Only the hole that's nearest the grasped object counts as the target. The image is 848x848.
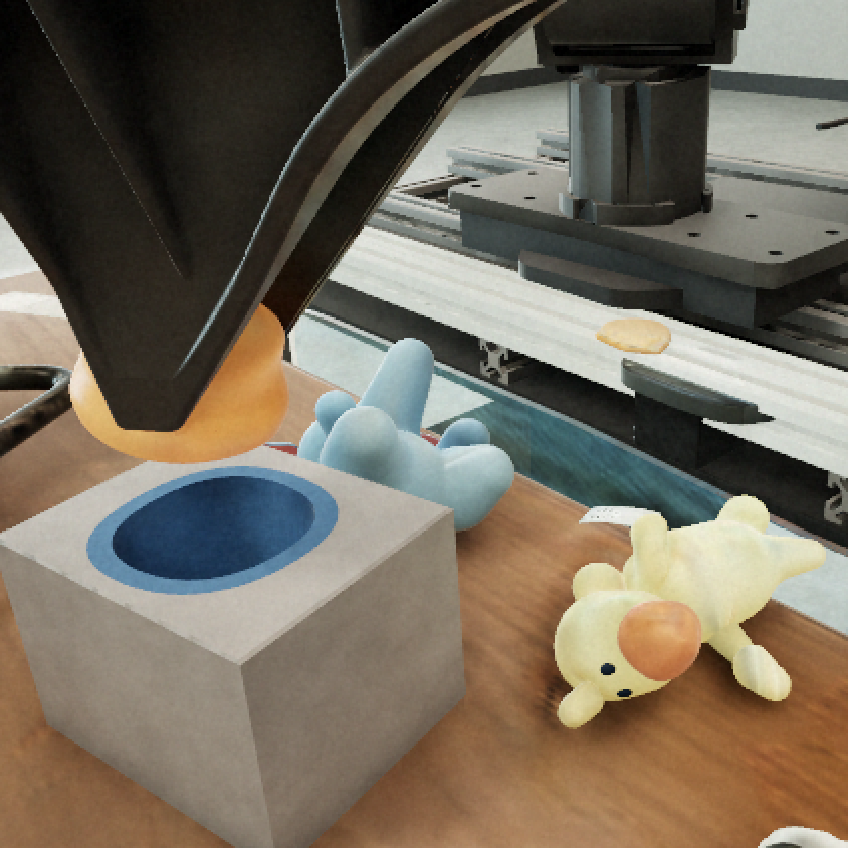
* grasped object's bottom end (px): (183, 413)
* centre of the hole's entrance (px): (215, 523)
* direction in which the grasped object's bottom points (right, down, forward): [-0.18, 0.85, 0.50]
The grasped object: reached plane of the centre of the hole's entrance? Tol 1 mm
no
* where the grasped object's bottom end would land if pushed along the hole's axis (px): (206, 533)
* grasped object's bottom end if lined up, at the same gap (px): (193, 404)
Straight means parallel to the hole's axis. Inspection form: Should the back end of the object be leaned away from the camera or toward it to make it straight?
The back end should be leaned 8° away from the camera.
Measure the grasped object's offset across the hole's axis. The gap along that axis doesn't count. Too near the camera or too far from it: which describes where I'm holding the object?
Too near the camera.
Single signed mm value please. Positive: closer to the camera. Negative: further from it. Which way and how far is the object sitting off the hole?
3.2
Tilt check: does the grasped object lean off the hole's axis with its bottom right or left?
left
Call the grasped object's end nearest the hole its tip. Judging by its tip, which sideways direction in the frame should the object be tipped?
Right
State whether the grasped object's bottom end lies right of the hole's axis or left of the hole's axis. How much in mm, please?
left, 2.1 mm
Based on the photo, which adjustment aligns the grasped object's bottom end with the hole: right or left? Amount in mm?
right, 2.1 mm
